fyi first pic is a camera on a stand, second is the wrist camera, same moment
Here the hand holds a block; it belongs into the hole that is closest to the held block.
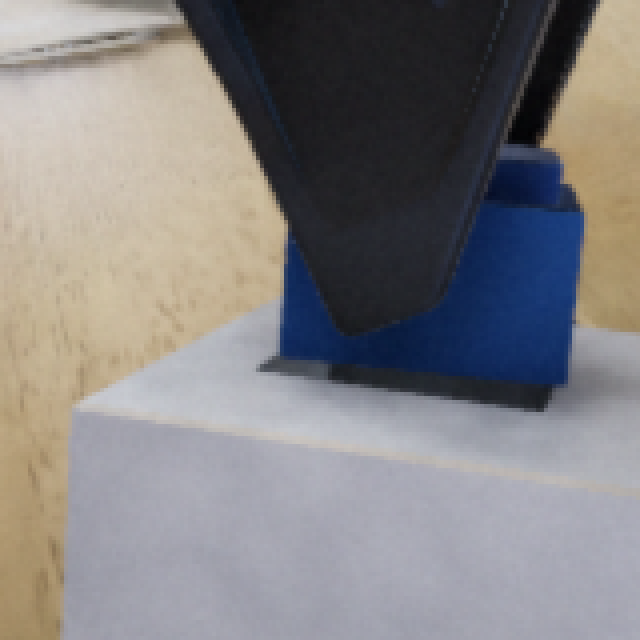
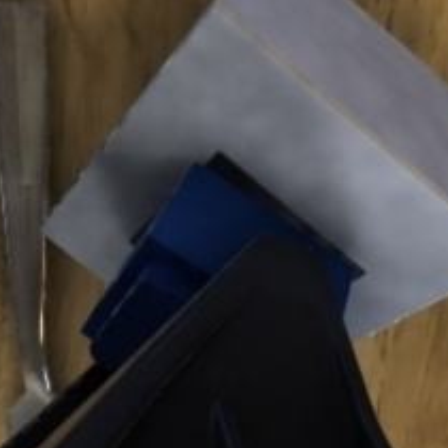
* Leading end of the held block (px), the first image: (431, 340)
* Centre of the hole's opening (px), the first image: (425, 358)
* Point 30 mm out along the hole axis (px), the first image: (448, 113)
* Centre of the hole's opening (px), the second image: (237, 255)
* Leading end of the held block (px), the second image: (230, 263)
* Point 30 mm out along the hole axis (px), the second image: (175, 389)
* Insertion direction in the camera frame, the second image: [0.38, -0.56, 0.74]
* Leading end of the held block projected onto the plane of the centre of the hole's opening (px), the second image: (234, 255)
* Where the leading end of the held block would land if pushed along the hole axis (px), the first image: (429, 358)
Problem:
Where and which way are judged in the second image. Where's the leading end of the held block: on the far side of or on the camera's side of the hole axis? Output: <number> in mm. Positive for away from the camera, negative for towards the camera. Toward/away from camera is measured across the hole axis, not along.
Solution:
+0.2
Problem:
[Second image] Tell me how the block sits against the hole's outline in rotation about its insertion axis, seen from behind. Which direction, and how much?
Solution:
Counterclockwise, 7 degrees
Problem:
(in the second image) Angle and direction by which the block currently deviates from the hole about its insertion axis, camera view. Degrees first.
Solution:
7° counterclockwise
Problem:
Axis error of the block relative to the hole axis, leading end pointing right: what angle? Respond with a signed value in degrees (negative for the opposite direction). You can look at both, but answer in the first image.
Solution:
0
